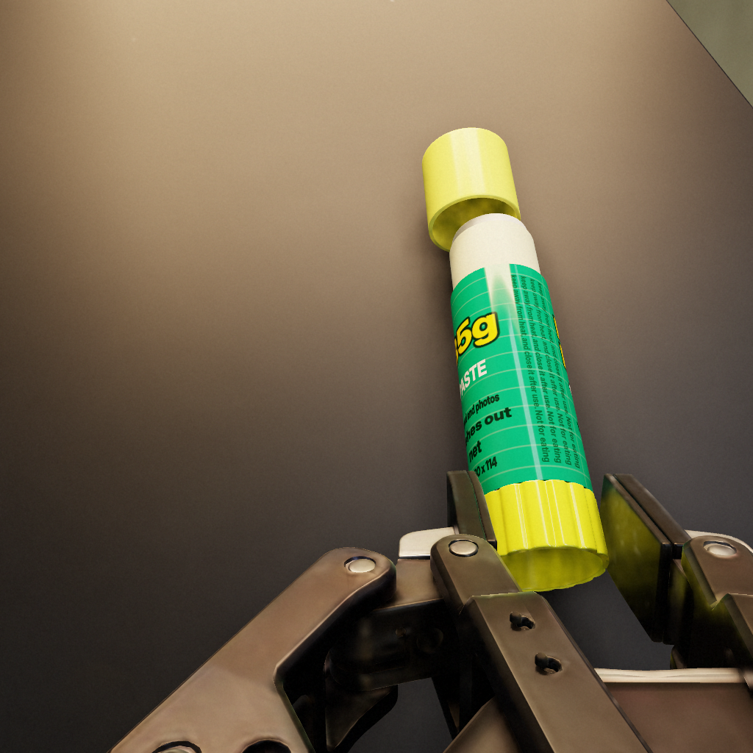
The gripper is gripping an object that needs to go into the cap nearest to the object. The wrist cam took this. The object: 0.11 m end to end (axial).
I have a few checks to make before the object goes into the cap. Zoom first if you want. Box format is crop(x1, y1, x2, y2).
crop(290, 170, 700, 580)
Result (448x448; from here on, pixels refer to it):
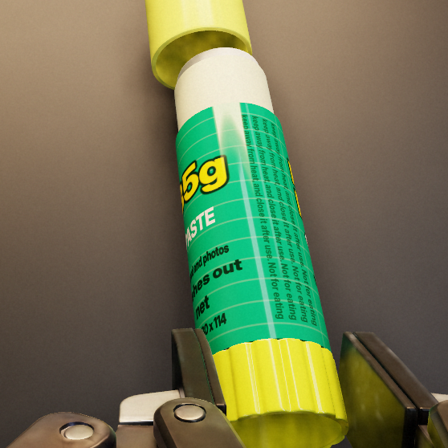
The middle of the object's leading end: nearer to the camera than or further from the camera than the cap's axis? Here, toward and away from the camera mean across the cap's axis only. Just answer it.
Further
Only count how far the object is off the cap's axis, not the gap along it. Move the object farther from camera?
No
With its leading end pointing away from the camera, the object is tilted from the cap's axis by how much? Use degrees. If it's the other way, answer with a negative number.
8.6
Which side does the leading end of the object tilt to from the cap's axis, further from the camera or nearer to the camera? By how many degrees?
Further, 8.6 degrees
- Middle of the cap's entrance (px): (201, 62)
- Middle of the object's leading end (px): (218, 78)
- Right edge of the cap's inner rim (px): (248, 53)
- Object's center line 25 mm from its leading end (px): (228, 141)
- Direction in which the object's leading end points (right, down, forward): [-0.02, -0.81, 0.58]
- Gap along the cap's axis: 5.8 mm
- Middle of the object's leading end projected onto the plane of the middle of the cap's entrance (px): (215, 62)
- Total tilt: 8.6 degrees
